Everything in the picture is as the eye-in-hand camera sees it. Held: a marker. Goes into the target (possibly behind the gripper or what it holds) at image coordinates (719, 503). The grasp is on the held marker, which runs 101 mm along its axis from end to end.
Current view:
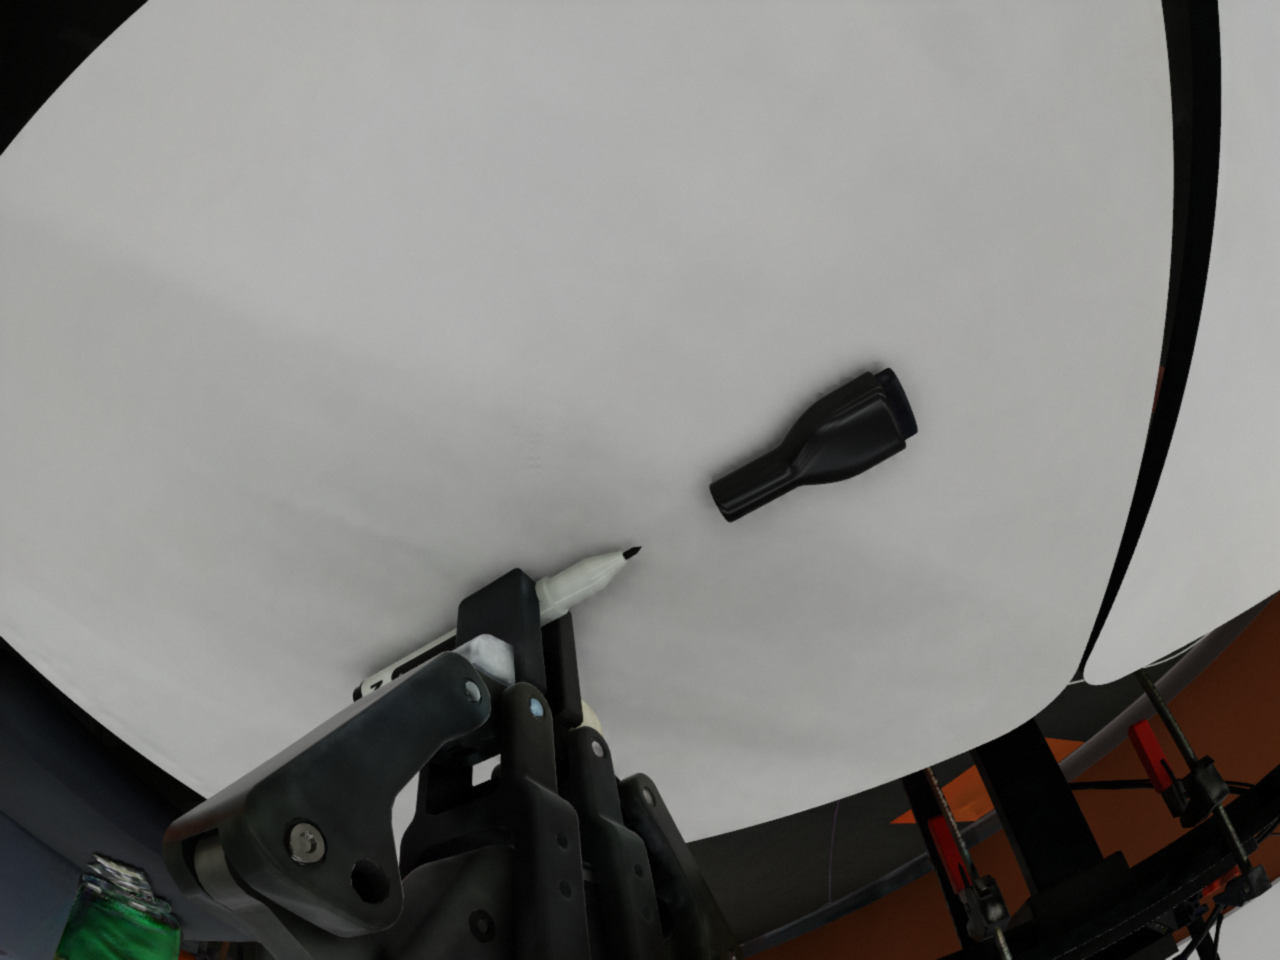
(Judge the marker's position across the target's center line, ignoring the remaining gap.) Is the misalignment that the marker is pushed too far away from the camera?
Yes
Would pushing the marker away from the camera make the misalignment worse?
Yes
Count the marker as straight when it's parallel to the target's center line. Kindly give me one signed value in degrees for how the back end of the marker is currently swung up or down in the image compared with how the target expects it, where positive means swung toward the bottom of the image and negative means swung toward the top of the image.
+2°
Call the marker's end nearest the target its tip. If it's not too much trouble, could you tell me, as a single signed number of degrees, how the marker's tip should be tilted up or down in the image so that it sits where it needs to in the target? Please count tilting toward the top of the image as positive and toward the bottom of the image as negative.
-2°
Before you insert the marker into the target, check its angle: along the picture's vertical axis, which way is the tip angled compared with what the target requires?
Up
